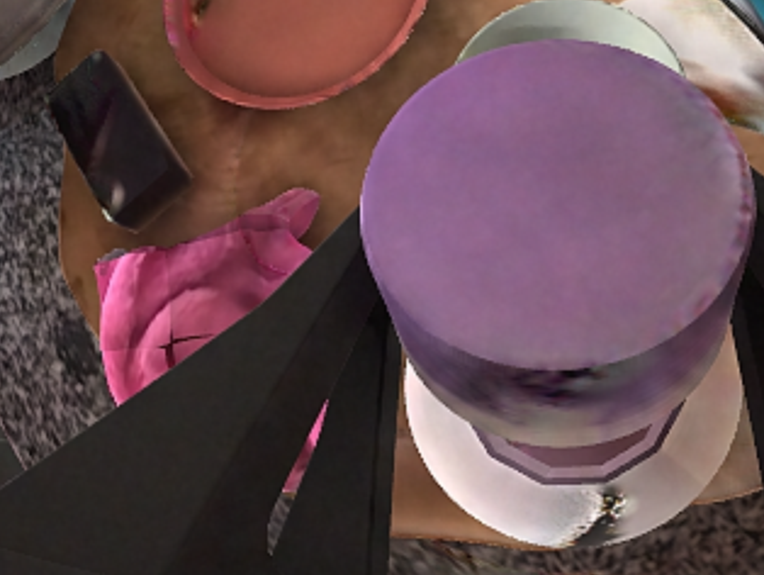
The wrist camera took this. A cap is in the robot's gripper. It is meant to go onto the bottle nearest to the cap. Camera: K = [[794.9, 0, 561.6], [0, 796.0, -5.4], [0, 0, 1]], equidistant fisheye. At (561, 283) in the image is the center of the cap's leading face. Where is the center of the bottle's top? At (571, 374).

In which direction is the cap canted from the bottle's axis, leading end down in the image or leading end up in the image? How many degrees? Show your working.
Leading end at (561, 283)
20 mm back along its center line: (557, 215)
If it were straight, that would be at (557, 259)
The difference has a component of 45.0 px up in the image
At about 8.0 px/mm, that's 45.0 / 8.0 = 5.6 mm
Its rear end leans asin(5.6 / 20) = 16° that way, so its leading end points down in the image
Answer: 16° down
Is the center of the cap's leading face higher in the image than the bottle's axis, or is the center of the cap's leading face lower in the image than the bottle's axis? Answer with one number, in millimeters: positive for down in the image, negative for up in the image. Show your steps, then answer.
Leading end at (561, 283), bottle at (571, 374)
Gap along the axis ≈ 34.7 mm
Pushed straight on, it lands at (567, 311)
Its miss has a component of 63.7 px up in the image
Scale that way ≈ 5.29 px/mm
Offset = 63.7 / 5.29 = 12.0 mm
Answer: -12.0
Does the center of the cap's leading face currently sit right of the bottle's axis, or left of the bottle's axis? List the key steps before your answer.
Leading end at (561, 283), bottle at (571, 374)
Gap along the axis ≈ 34.7 mm
Pushed straight on, it lands at (567, 311)
Its miss has a component of 4.3 px left
Scale that way ≈ 5.47 px/mm
Offset = 4.3 / 5.47 = 0.8 mm
Answer: left
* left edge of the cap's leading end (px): (394, 280)
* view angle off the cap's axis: 25°
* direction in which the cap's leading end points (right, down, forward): [0.02, 0.72, 0.70]
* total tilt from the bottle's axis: 16°
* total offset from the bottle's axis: 12.1 mm
